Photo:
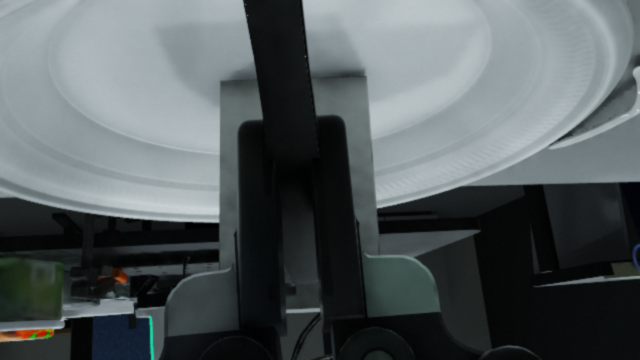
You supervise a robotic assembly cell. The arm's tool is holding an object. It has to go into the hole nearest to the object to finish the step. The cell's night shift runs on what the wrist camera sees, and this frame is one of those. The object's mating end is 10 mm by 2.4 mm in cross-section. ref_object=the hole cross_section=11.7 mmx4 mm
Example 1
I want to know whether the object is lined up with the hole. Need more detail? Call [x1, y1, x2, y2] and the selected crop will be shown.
[240, 200, 380, 340]
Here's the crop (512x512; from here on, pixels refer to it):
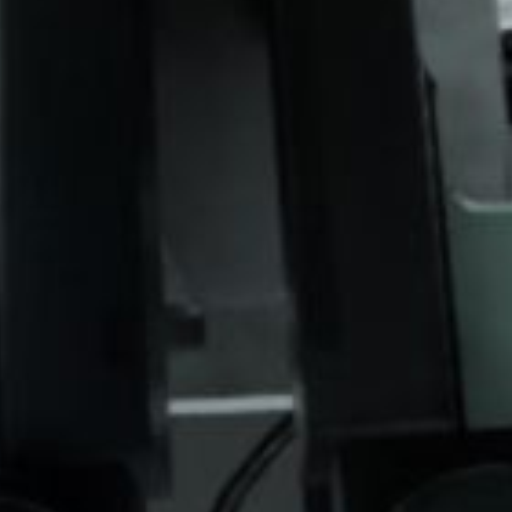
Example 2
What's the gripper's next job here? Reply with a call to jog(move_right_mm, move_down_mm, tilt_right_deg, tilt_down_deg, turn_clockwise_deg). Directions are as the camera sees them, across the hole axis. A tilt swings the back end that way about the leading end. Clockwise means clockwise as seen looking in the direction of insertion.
jog(-8.7, 1.0, 3, 15, -1)
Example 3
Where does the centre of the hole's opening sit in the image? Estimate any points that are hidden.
(137, 328)
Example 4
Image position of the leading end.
(236, 297)
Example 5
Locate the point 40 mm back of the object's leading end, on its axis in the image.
(206, 69)
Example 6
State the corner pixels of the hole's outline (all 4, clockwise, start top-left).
(70, 308), (203, 302), (205, 349), (71, 355)
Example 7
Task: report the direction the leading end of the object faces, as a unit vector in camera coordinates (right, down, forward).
[0.02, 0.51, 0.86]
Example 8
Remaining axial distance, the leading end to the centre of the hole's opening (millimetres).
Hard to tell from nearly end-on: about 12 to 30 mm. A side view would settle it.
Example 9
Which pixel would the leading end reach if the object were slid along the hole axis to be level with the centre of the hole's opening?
(237, 317)
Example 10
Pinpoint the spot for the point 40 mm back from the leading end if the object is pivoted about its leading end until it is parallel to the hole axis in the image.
(234, 238)
